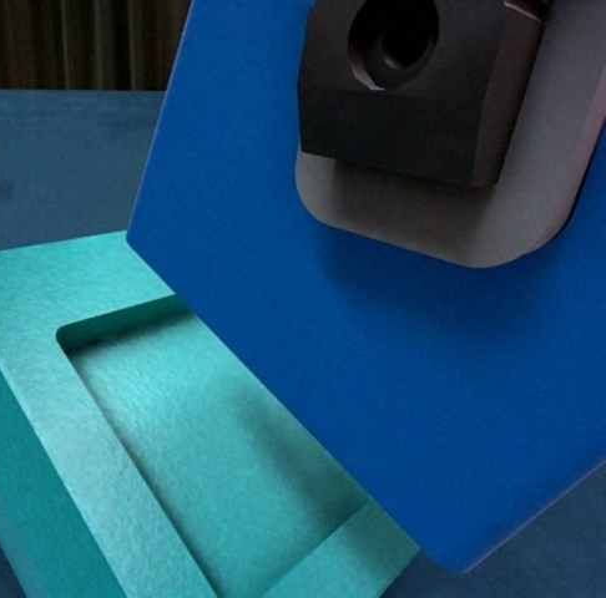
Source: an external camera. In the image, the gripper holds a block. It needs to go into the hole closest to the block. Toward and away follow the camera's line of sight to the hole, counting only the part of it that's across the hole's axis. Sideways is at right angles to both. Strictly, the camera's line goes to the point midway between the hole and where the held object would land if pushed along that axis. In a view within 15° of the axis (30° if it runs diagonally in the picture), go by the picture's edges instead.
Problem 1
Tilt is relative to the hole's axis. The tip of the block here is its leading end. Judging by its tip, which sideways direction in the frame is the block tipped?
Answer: Right
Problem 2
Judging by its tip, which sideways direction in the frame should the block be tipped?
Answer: Left
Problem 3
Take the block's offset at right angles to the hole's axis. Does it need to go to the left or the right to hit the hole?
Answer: left
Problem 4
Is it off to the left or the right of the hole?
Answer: right
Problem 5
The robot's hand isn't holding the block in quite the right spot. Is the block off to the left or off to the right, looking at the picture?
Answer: It's off to the right.
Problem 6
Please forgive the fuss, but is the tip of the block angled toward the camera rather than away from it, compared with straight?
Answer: Yes
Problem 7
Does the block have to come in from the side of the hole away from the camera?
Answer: No
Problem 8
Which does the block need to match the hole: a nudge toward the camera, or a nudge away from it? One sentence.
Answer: It needs a nudge away from the camera.
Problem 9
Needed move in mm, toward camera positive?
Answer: -4 mm
